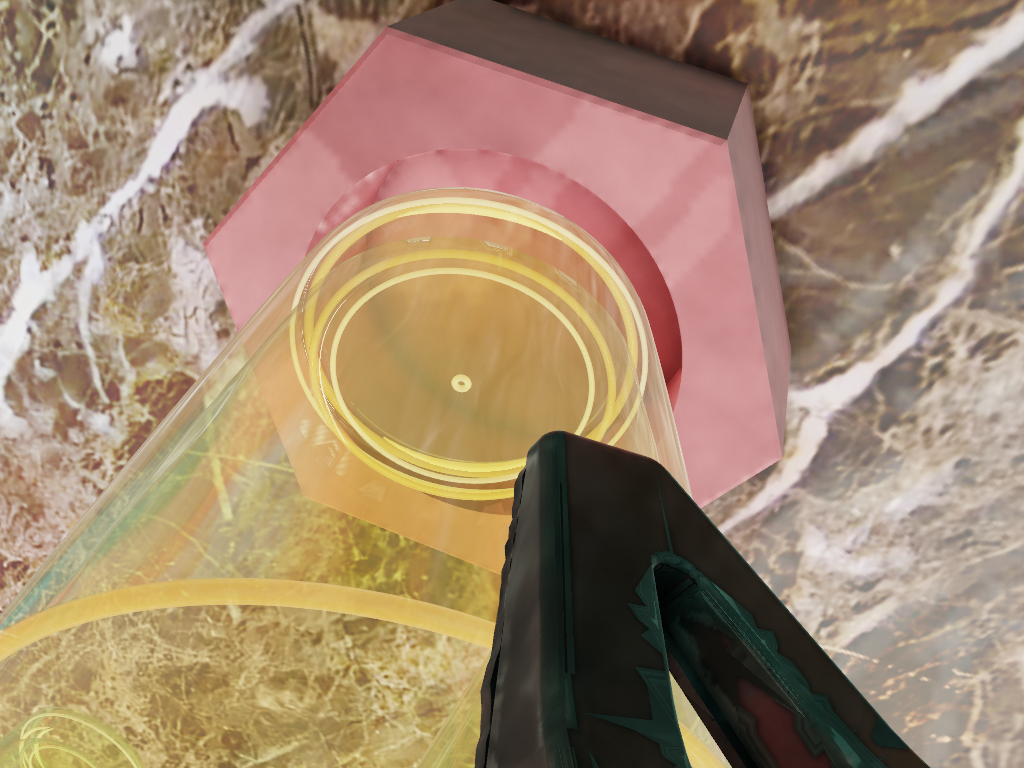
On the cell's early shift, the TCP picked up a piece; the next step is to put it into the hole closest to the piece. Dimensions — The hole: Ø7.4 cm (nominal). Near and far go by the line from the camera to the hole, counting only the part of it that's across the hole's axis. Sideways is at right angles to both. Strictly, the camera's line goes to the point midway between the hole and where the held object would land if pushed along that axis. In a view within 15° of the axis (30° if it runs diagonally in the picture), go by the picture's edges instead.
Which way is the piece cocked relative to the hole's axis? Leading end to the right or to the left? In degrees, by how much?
Left, 13°
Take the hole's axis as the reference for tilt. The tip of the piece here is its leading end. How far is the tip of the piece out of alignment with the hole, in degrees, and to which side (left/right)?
13 degrees, left
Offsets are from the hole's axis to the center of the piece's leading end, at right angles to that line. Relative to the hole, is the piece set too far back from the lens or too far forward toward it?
Too far forward toward the lens, 6.2 mm.
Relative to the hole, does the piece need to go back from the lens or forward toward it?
Back from the lens, 6.2 mm.
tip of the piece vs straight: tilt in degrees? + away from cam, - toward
-2°
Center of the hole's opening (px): [480, 348]
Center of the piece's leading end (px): [469, 347]
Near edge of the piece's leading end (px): [567, 214]
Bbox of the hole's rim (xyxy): [298, 149, 681, 515]
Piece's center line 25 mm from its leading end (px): [447, 442]
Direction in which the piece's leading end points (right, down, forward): [0.10, -0.60, 0.80]
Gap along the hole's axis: 1.22 cm
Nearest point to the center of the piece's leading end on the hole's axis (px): [459, 377]
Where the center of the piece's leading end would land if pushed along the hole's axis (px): [490, 319]
